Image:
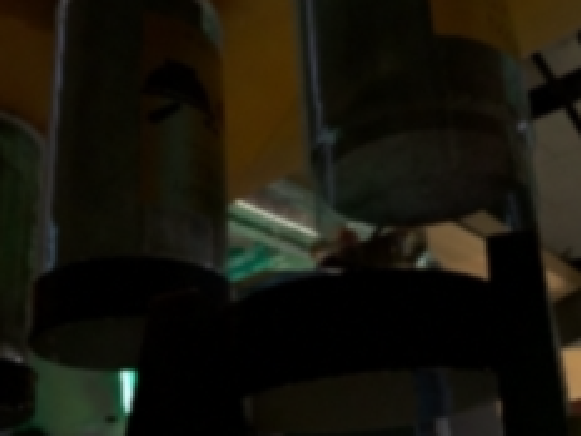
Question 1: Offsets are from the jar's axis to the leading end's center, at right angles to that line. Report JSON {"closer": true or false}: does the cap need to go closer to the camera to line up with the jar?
{"closer": false}

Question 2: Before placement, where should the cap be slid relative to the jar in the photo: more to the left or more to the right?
It should be slid more to the right.

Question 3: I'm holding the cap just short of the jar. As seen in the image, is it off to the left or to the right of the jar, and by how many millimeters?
To the left, 12.5 mm

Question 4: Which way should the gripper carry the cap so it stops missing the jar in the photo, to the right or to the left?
It should carry it to the right.
